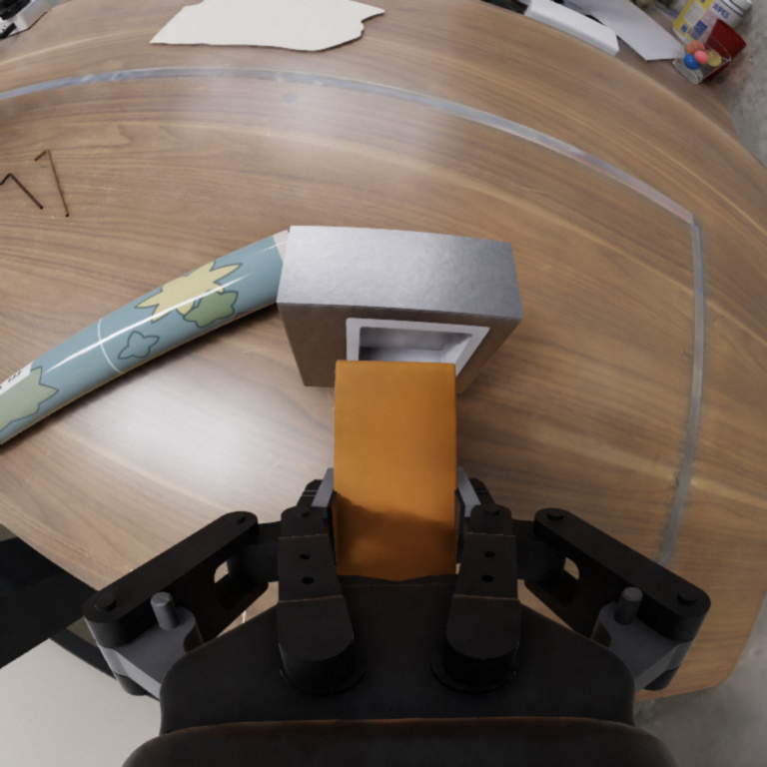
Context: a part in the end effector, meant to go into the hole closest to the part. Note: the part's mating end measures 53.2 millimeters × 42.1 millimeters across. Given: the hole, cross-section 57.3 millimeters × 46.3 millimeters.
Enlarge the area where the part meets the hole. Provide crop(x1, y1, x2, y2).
crop(180, 150, 640, 610)
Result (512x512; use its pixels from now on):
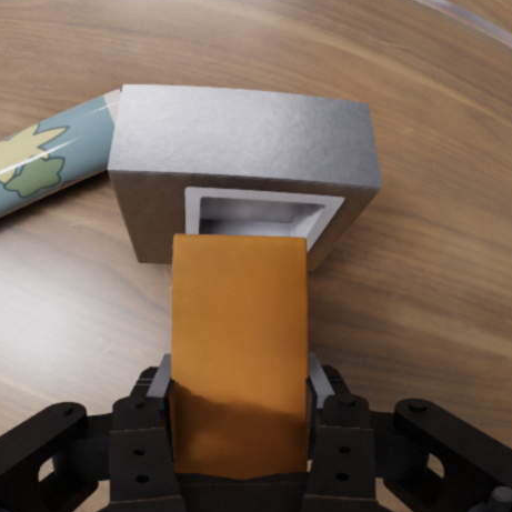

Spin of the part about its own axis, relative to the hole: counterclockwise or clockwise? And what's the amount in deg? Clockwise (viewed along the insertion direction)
6° counterclockwise

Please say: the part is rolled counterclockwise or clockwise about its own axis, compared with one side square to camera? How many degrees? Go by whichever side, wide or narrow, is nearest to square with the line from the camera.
0°

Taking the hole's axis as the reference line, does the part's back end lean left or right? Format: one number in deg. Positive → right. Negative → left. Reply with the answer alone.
-1

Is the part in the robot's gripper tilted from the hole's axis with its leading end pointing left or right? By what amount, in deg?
1° right

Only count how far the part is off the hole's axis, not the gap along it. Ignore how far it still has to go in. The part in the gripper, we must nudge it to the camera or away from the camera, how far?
Away from the camera, 19 mm.

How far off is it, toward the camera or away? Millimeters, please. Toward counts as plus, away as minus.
+19 mm

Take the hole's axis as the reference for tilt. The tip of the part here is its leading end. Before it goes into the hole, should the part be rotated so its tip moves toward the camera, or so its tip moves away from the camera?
It should be rotated so its tip moves away from the camera.

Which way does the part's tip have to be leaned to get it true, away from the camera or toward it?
Away
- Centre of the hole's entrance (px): (254, 231)
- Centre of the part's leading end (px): (239, 249)
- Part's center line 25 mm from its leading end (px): (237, 318)
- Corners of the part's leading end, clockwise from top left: (172, 232), (307, 235), (288, 262), (190, 260)
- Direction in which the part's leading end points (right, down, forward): [0.03, -0.99, 0.17]
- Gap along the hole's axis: 16 mm
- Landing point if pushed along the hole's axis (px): (240, 211)
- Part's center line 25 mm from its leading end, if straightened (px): (238, 316)
